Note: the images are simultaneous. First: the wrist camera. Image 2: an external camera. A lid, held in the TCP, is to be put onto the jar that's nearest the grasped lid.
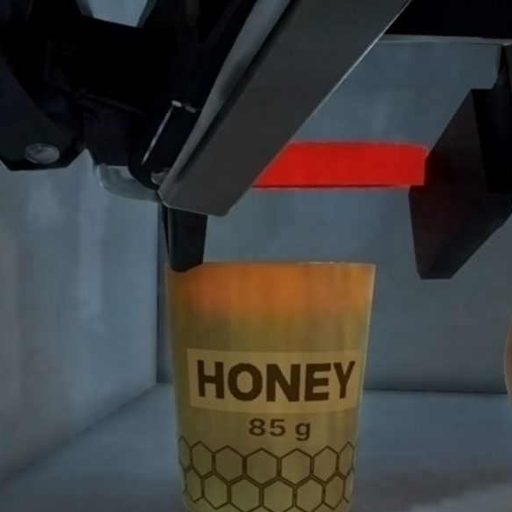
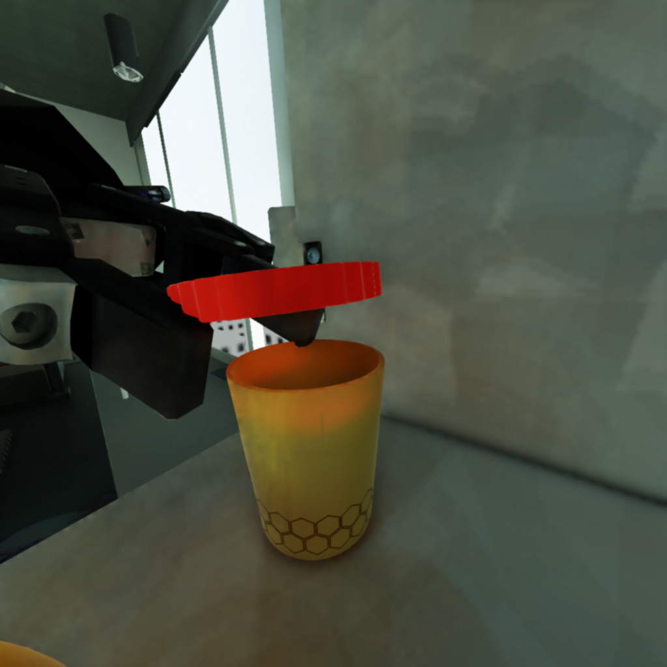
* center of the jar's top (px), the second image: (307, 358)
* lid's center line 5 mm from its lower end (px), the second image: (281, 286)
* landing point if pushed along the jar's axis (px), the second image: (289, 366)
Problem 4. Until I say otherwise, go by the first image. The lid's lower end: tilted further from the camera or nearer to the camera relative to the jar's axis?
further
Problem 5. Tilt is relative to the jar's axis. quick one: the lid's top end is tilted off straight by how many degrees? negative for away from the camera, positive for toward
+5.3°
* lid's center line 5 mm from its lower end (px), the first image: (304, 163)
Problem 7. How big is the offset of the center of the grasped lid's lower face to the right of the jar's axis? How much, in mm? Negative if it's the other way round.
7
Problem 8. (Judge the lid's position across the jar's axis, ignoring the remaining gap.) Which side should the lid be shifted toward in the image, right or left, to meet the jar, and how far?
Left, 7 mm
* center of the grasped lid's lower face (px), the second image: (284, 305)
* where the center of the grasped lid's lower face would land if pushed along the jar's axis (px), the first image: (302, 264)
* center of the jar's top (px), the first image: (268, 264)
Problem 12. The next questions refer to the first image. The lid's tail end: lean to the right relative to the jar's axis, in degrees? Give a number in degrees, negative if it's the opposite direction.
0.2
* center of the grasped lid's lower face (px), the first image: (304, 186)
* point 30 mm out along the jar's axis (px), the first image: (270, 124)
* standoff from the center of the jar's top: 17 mm
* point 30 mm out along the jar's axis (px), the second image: (299, 252)
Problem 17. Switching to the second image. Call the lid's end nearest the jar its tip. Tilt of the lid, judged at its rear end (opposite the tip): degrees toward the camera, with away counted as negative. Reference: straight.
-3.5°
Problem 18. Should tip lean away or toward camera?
away
